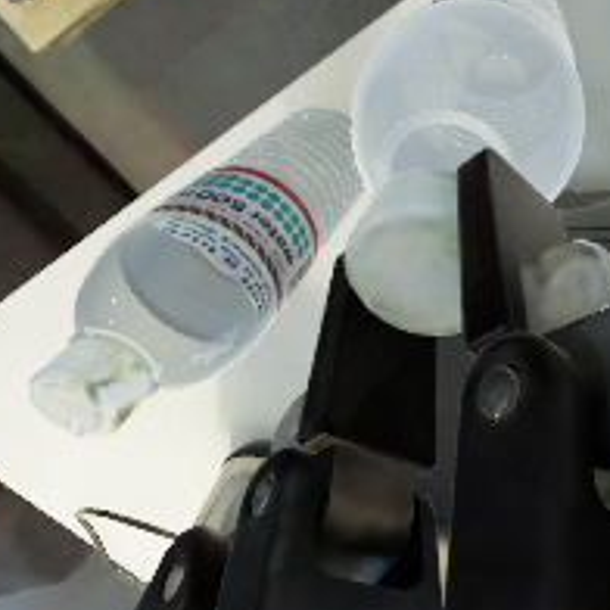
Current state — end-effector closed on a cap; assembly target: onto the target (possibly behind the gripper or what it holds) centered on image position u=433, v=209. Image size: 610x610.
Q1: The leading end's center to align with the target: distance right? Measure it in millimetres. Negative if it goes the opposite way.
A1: -2.3

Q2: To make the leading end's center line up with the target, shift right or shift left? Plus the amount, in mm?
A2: 2.3 mm left

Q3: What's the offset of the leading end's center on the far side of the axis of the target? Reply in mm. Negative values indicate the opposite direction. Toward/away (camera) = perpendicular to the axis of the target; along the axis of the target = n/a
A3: 3.1

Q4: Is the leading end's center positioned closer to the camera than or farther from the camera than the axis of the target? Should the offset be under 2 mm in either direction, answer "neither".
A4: Farther

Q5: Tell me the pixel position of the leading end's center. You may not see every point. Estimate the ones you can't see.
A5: [437, 233]

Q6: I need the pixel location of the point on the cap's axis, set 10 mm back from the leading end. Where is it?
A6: [426, 264]

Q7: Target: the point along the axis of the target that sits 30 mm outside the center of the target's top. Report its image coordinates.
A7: [390, 314]

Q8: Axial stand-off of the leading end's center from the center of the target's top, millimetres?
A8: 2.6 mm

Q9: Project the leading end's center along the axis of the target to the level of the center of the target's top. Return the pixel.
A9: [439, 226]
